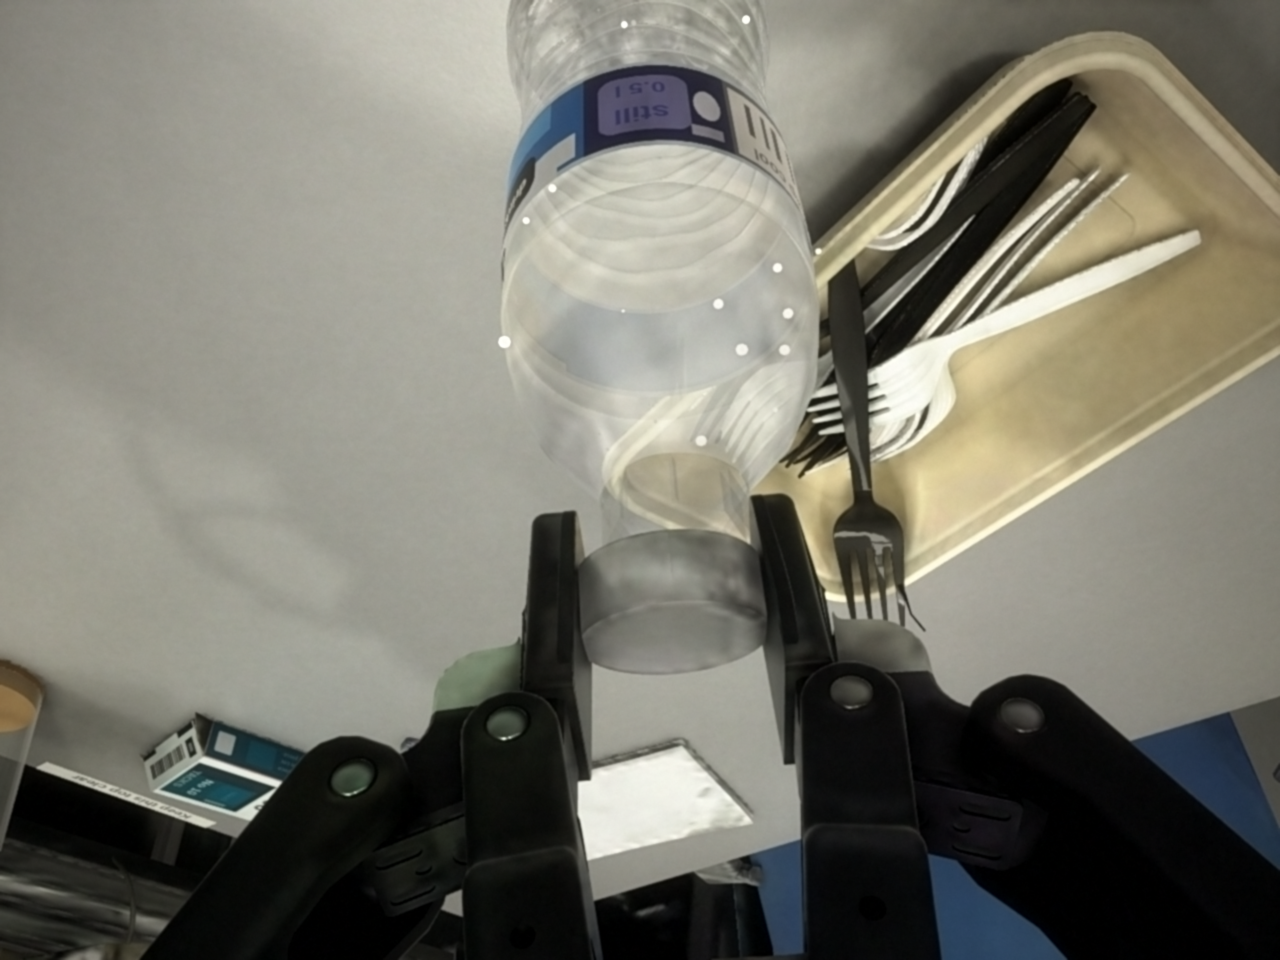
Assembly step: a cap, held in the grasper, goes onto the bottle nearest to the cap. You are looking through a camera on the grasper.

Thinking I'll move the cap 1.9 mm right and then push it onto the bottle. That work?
Not yet. Tilt the cap's rear end 10° toward the camera, pivoting on its leading end. Then make that move, and push it straight on.
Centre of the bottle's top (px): [678, 545]
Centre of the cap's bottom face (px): [667, 570]
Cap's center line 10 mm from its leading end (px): [673, 630]
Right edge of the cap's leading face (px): [762, 561]
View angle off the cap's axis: 64°
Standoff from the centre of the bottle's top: 4.9 mm
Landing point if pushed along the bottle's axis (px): [666, 545]
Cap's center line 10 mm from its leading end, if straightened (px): [671, 625]
